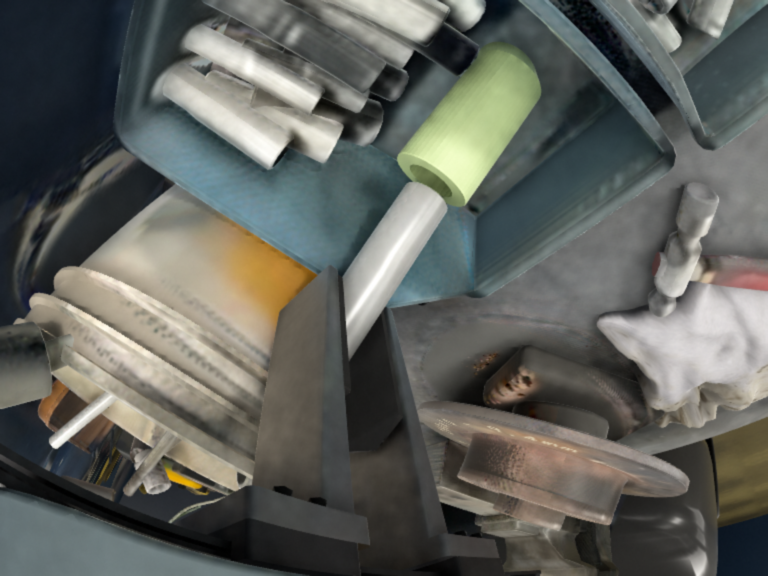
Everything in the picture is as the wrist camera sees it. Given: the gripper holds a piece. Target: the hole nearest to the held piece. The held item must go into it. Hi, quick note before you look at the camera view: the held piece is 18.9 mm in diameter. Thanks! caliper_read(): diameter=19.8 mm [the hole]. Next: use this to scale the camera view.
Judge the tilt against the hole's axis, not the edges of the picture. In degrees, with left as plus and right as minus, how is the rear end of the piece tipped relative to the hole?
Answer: -2°

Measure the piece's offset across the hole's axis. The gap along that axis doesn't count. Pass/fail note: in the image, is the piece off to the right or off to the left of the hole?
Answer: Off to the right

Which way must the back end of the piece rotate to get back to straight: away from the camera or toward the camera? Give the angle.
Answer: Away from the camera, 6°
